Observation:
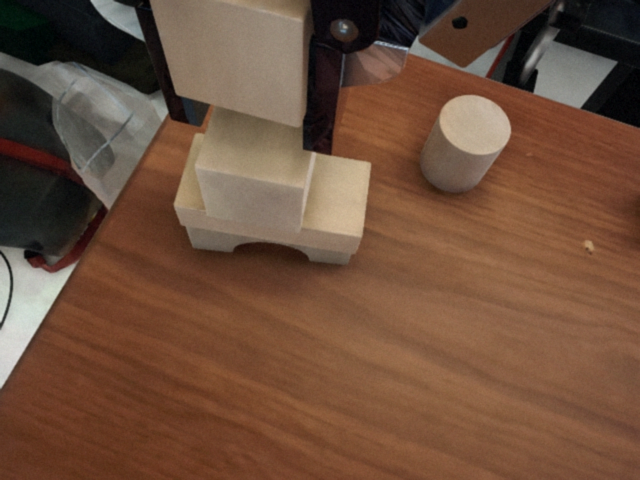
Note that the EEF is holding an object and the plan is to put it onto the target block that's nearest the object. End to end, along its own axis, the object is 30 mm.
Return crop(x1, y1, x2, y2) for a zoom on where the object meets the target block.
crop(90, 0, 420, 330)
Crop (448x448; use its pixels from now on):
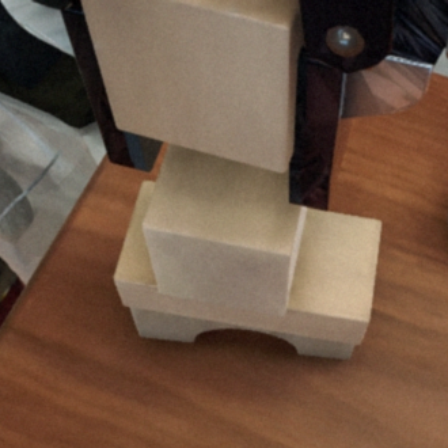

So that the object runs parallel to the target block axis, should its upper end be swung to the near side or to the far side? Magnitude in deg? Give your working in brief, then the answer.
Bottom at (227, 89)
10 mm back along its center line: (224, 43)
If it were straight, that would be at (226, 44)
The difference has a component of 1.0 px to the far side
At about 4.75 px/mm, that's 1.0 / 4.75 = 0.2 mm
Its upper end leans asin(0.2 / 10) = 1° that way, so its bottom points to the near side
Final answer: 1° to the near side

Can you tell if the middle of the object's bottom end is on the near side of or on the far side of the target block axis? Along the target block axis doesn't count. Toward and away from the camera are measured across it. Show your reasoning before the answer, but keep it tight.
Bottom at (227, 89), target block at (232, 179)
Gap along the axis ≈ 23.4 mm
Pushed straight on, it lands at (231, 172)
Its miss has a component of 6.4 px to the far side
Scale that way ≈ 4.13 px/mm
Offset = 6.4 / 4.13 = 1.5 mm
Final answer: far side

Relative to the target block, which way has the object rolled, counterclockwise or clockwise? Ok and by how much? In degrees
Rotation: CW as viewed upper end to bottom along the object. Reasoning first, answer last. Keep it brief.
Across its bottom, its midline runs from (147, 68) to (309, 111)
Matched to the target block, that would run from (144, 75) to (311, 104)
So it's rolled about 6° clockwise
Final answer: 6° clockwise

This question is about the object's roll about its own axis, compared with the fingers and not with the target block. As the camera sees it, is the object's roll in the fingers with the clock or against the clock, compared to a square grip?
with the clock

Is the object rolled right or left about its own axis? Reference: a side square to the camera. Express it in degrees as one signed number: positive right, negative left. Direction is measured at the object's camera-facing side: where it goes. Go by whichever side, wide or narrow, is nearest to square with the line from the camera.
-22

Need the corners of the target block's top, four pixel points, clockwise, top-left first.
(178, 108), (317, 135), (291, 256), (139, 226)

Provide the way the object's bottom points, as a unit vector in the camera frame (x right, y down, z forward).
[-0.06, 0.43, 0.90]
